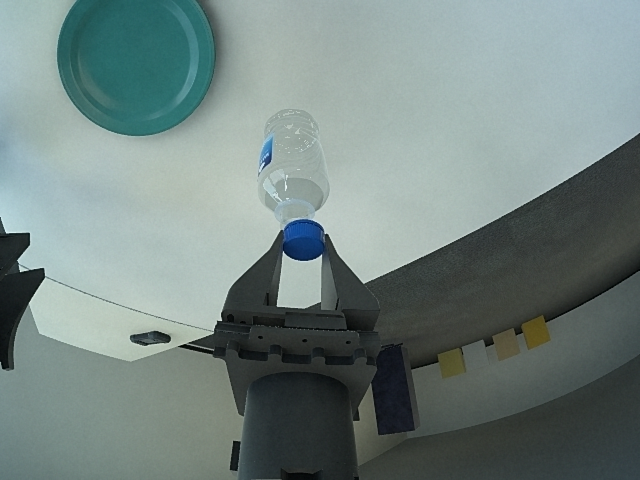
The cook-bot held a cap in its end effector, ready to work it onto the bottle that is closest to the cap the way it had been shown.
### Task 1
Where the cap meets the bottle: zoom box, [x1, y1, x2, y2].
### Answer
[260, 180, 360, 280]
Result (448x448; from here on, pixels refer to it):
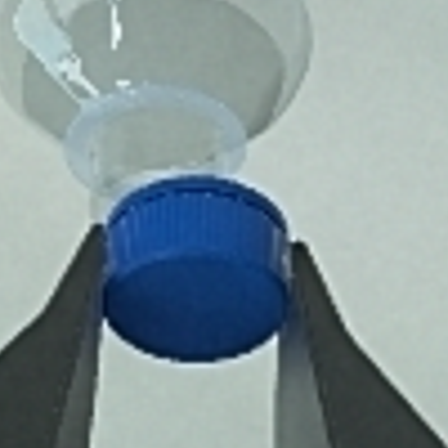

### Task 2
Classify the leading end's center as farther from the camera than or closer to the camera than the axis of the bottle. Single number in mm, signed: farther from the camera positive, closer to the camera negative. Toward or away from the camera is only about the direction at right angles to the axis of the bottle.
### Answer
-2.6

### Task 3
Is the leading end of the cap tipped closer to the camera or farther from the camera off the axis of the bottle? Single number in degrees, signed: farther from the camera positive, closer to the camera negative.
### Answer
5

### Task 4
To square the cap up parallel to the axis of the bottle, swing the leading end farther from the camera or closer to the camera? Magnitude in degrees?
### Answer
Closer, 5°

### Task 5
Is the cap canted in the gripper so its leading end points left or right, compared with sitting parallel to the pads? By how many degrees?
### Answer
Left, 2°

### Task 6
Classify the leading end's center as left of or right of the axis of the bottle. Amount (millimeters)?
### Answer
Right, 5.8 mm

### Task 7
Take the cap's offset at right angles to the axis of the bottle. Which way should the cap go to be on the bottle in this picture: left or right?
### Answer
left
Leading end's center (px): (196, 237)
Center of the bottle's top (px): (159, 207)
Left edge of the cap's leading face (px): (103, 238)
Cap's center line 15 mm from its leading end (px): (195, 311)
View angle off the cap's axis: 50°
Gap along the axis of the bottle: 8.6 mm
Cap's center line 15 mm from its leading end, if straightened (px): (202, 316)
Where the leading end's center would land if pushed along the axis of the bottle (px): (193, 196)
